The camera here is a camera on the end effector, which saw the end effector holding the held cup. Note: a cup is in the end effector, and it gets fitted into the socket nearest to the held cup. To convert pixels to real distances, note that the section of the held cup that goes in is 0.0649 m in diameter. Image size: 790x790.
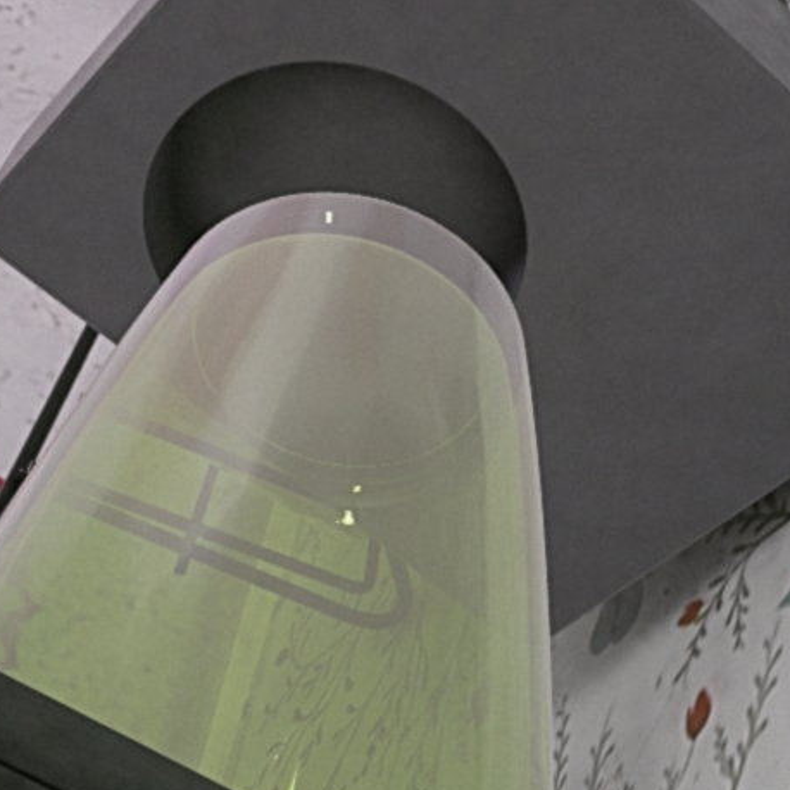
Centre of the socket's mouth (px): (332, 238)
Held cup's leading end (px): (342, 343)
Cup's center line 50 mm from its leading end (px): (288, 552)
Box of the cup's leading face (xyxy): [167, 189, 522, 481]
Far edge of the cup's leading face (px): (304, 473)
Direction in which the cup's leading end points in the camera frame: [0.16, -0.57, 0.81]
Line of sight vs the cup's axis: 37°
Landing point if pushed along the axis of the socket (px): (367, 251)
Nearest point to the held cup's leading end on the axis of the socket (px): (304, 330)
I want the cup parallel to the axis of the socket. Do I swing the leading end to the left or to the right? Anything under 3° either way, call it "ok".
ok
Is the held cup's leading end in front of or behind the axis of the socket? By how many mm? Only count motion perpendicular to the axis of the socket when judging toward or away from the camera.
0 mm
